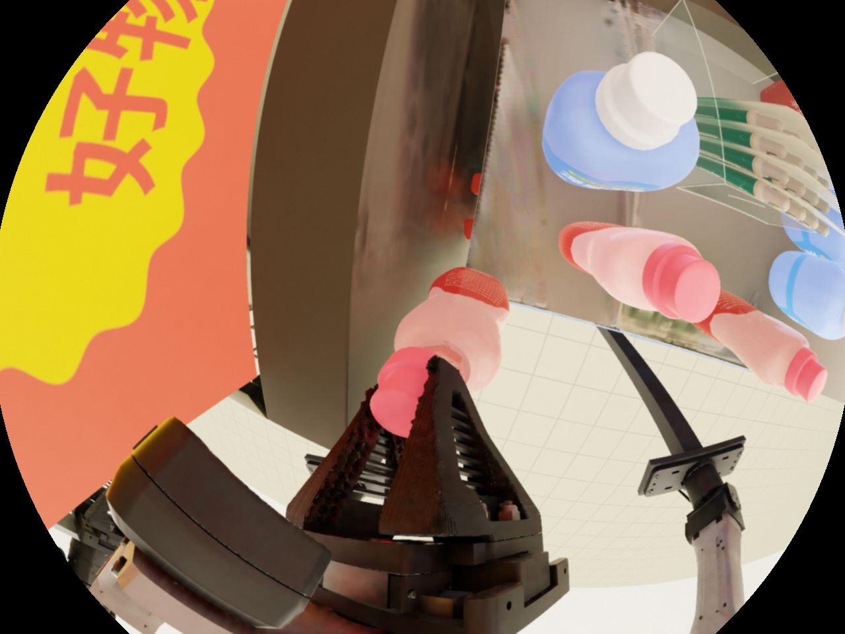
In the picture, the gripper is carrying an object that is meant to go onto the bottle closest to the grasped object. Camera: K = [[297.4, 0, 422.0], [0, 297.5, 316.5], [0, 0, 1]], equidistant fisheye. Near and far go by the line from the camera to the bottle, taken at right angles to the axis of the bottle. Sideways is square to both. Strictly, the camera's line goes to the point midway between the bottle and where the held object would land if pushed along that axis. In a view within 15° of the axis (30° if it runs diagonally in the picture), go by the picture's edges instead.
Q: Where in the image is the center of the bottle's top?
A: (435, 375)

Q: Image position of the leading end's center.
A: (420, 379)

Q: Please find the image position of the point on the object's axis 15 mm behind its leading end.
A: (409, 398)

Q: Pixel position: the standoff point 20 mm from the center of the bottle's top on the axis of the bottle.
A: (425, 396)

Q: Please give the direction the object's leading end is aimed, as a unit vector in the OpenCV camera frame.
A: [0.32, -0.40, 0.86]

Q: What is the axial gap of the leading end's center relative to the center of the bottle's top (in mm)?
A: 14.5

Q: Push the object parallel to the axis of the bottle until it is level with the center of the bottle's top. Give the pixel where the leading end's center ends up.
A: (427, 365)

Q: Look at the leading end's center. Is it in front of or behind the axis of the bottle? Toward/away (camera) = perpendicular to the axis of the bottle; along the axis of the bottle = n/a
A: in front

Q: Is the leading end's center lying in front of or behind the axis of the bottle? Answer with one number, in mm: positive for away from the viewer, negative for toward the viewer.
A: -3.7

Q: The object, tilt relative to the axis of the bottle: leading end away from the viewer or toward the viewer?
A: toward

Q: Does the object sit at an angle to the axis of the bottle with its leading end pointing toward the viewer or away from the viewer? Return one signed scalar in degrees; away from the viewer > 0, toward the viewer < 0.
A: -5

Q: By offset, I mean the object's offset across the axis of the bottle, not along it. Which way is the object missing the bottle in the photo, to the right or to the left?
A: It's missing it to the left.

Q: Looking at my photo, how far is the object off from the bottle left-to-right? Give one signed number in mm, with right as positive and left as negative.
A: -6.2 mm
